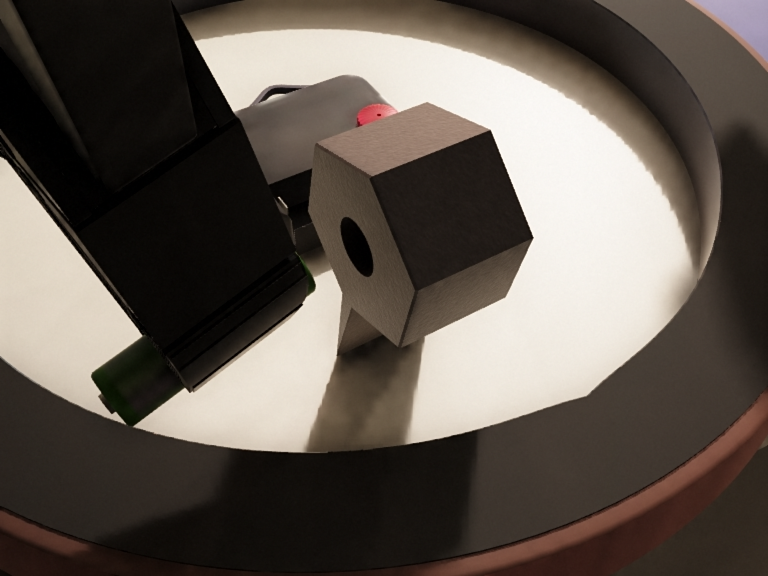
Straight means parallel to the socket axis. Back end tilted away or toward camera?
away
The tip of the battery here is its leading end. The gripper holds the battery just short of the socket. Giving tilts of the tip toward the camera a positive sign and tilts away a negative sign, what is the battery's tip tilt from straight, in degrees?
+6°
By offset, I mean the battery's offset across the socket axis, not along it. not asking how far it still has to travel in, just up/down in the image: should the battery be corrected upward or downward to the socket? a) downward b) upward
a
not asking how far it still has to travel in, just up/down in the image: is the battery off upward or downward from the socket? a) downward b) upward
b
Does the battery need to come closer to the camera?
No.
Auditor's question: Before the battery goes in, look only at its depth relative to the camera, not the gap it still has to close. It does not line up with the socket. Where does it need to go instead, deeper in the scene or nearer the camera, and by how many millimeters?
Deeper in the scene, 3.6 mm
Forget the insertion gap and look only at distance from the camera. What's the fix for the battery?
Move it away from the camera.
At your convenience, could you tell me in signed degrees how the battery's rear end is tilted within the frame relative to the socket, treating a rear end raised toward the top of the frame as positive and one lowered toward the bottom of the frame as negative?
-13°
